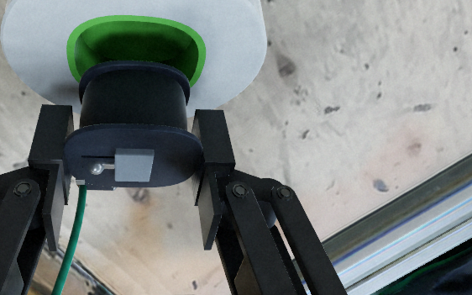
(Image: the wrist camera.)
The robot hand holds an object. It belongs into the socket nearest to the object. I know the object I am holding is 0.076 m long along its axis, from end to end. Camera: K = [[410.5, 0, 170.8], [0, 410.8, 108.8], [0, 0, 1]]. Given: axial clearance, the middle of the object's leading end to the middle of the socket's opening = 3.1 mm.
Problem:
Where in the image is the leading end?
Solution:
(134, 94)

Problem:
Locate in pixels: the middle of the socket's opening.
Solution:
(136, 63)

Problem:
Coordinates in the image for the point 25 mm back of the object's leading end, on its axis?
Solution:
(132, 175)

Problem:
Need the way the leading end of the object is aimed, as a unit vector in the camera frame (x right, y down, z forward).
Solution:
[-0.03, -0.85, 0.53]

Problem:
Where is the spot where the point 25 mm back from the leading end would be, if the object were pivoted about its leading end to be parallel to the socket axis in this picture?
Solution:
(132, 176)

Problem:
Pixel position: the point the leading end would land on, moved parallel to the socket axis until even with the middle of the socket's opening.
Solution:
(135, 85)

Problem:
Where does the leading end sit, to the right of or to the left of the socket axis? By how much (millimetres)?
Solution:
0.3 mm left

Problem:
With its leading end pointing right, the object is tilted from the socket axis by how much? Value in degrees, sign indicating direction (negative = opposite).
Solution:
0

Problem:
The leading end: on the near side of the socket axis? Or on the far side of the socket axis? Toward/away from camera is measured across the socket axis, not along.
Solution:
Far side

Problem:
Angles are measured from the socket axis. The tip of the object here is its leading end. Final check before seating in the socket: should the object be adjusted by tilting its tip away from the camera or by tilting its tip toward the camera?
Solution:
It should be adjusted by tilting its tip 2° toward the camera.

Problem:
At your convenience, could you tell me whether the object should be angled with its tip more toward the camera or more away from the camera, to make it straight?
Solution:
Toward
